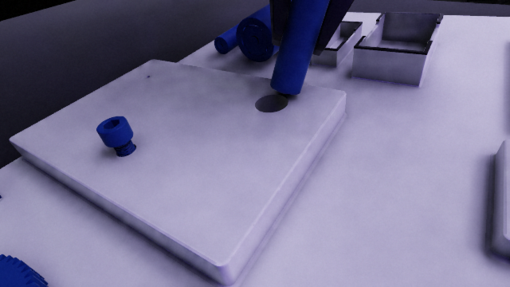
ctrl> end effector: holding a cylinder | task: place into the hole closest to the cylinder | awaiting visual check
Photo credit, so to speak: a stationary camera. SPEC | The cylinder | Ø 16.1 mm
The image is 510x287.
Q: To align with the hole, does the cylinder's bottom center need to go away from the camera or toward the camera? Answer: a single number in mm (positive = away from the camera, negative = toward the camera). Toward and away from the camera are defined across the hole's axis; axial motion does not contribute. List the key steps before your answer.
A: Bottom at [285, 88], hole at [271, 103]
Gap along the axis ≈ 3.7 mm
Pushed straight in, it lands at [285, 95]
Its miss has a component of 6.2 px away from the camera
Scale that way ≈ 1.01 px/mm
Offset = 6.2 / 1.01 = 6.1 mm
Answer: -6.1
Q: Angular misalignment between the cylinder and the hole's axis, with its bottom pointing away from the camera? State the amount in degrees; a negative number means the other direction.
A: -9
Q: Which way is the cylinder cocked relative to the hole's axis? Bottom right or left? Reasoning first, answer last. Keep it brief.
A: Bottom at [285, 88]
30 mm back along its center line: [302, 28]
If it were straight, that would be at [280, 29]
The difference has a component of 22.7 px right
At about 2.23 px/mm, that's 22.7 / 2.23 = 10.2 mm
Its rear end leans asin(10.2 / 30) = 20° that way, so its bottom points left
Answer: left
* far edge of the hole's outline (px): [270, 94]
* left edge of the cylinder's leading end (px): [269, 85]
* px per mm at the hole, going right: 2.0
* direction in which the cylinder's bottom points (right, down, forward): [-0.21, 0.83, 0.51]
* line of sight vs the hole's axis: 58°
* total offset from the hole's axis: 9.8 mm
